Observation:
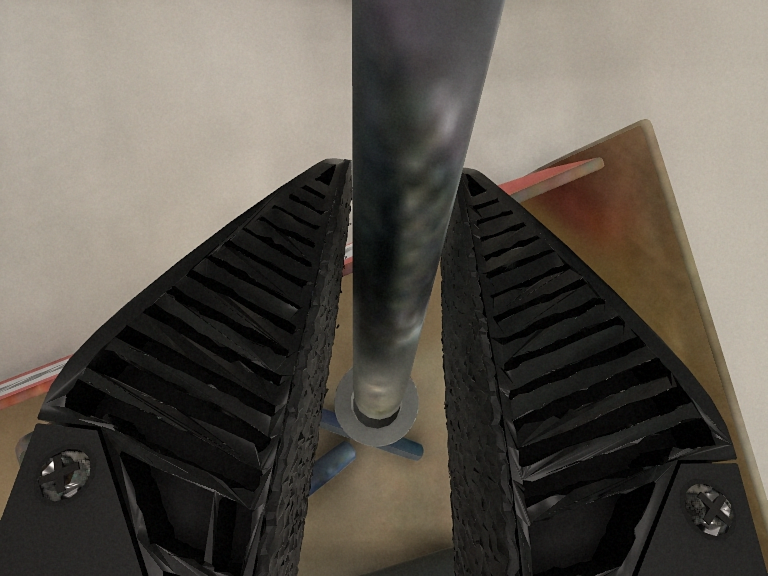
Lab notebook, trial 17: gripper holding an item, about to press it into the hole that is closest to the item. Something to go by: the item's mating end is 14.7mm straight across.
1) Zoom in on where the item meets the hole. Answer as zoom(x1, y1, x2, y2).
zoom(330, 290, 550, 510)
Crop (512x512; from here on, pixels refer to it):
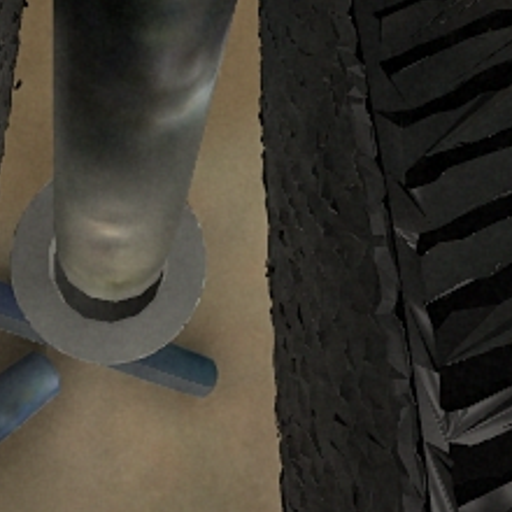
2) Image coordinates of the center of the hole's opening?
(108, 259)
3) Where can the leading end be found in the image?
(111, 250)
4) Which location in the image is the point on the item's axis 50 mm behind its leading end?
(140, 17)
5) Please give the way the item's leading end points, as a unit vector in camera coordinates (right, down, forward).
[-0.06, 0.59, 0.81]
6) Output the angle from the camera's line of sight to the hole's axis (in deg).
4°
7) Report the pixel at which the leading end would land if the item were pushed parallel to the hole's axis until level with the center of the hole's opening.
(111, 256)
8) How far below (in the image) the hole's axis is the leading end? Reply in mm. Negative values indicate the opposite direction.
-0.4
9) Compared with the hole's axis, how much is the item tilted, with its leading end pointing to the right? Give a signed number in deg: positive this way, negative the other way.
-3
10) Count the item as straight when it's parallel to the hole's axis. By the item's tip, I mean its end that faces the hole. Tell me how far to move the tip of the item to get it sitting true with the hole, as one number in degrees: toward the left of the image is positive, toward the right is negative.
-3°
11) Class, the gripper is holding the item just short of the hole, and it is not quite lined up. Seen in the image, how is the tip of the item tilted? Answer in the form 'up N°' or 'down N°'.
down 17°
